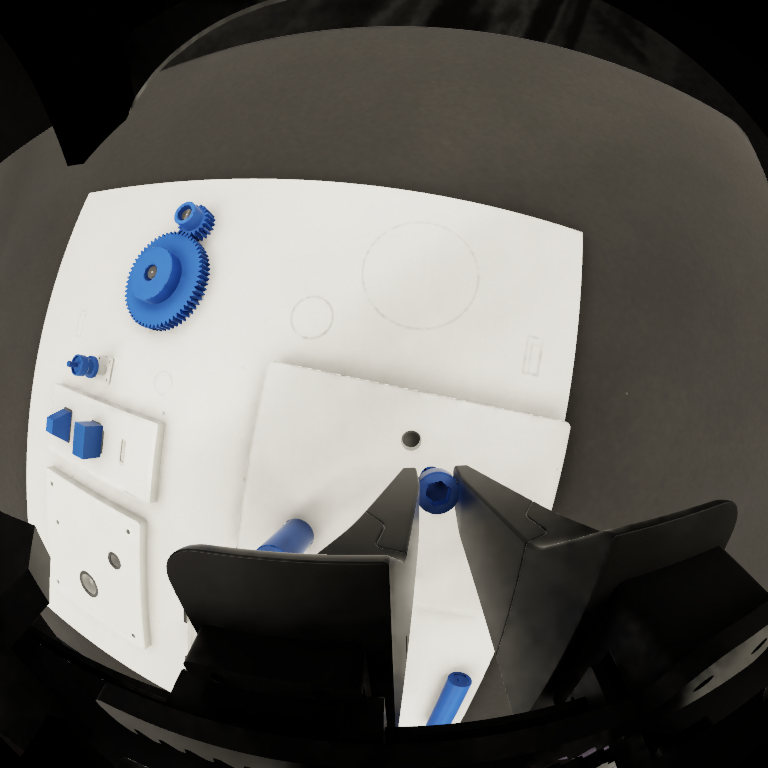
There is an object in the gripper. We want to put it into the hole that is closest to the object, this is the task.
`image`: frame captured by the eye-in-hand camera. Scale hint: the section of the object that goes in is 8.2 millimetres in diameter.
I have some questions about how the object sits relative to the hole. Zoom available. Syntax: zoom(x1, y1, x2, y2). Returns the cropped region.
zoom(380, 410, 490, 520)
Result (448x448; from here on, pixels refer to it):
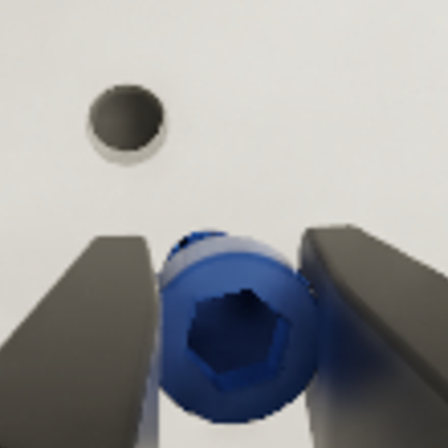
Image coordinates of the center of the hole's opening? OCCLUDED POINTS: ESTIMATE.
[127, 124]
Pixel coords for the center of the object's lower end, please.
[206, 273]
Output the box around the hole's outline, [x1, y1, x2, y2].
[86, 85, 167, 164]
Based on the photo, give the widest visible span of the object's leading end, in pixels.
92 px
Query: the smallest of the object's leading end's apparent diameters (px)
88 px
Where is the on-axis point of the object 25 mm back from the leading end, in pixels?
[231, 328]
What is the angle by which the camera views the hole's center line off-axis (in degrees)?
5 degrees
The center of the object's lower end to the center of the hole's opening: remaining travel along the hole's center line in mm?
Hard to tell when looking along the axis: roughly 22 to 39 mm. A side view would settle it.
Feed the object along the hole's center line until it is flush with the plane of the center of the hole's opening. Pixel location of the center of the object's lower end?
[188, 218]
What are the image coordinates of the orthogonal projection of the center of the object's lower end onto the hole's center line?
[129, 157]
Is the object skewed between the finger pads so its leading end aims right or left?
right
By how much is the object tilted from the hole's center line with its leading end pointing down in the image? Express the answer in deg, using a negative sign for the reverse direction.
+1
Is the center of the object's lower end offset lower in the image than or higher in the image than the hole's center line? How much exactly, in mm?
lower, 10.6 mm
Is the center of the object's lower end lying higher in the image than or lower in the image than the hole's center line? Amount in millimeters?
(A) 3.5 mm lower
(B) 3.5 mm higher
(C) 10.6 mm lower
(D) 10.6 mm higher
C
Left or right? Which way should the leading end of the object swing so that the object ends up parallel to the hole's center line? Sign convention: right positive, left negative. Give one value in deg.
+1
